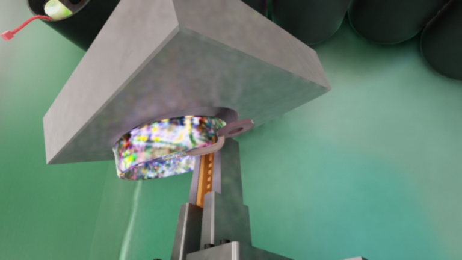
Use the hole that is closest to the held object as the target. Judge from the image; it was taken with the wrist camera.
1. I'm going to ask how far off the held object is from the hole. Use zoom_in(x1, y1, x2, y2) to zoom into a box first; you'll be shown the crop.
zoom_in(60, 0, 290, 230)
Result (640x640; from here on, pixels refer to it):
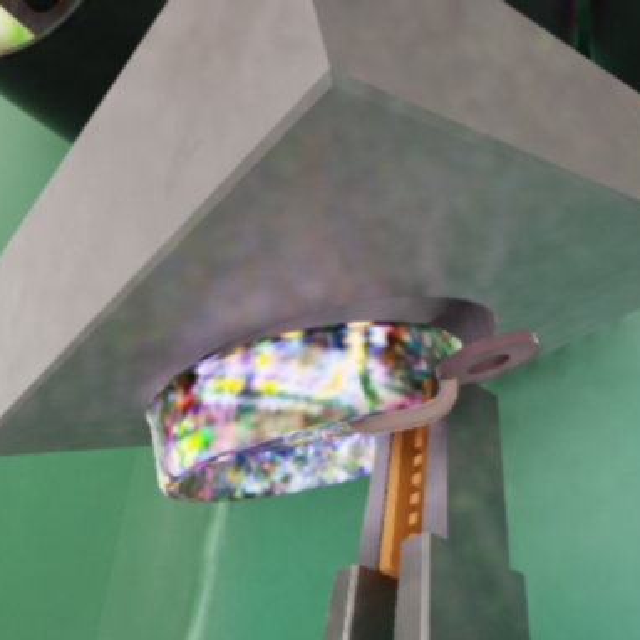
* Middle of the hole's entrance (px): [347, 364]
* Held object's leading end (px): [313, 379]
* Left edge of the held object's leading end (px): [156, 414]
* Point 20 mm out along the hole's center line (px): [365, 443]
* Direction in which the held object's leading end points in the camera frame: [-0.26, -0.92, 0.27]
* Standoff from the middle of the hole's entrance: 1.6 mm
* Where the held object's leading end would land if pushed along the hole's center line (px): [312, 373]
